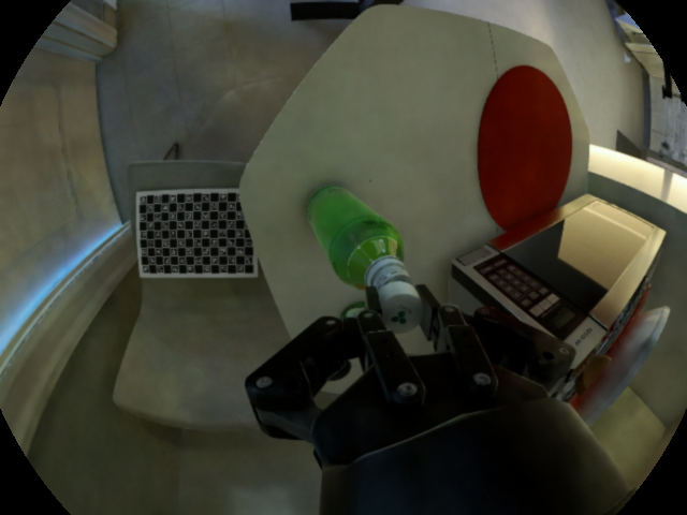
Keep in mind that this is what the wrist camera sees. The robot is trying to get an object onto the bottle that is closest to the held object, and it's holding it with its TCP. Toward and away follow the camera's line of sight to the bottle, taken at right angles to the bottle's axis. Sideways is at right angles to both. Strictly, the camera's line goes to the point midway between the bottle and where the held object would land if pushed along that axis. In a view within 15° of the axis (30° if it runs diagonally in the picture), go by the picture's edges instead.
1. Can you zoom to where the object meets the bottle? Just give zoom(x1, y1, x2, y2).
zoom(350, 230, 460, 340)
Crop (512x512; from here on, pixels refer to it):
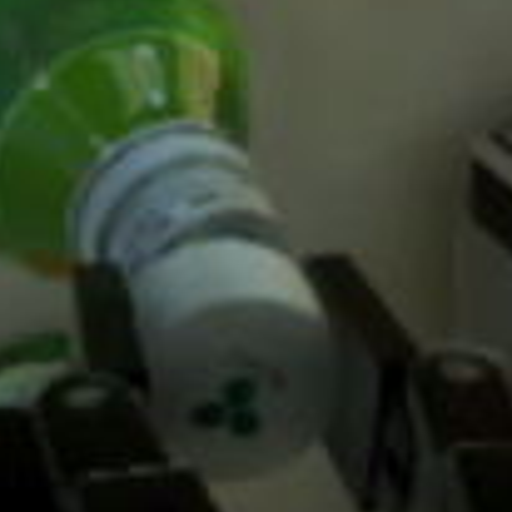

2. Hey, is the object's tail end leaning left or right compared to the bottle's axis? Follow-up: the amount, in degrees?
left, 9°

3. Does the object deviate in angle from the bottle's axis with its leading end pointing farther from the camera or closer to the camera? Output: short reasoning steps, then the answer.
Leading end at (215, 331)
10 mm back along its center line: (226, 368)
If it were straight, that would be at (246, 373)
The difference has a component of 13.6 px closer to the camera
At about 4.87 px/mm, that's 13.6 / 4.87 = 2.8 mm
Its tail end leans asin(2.8 / 10) = 16° that way, so its leading end points farther from the camera
Answer: farther
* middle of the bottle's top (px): (218, 280)
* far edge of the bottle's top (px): (252, 326)
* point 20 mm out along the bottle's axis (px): (280, 359)
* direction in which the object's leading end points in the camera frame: [0.02, -0.34, 0.94]
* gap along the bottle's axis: 9.4 mm
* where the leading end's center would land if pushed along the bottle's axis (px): (188, 295)
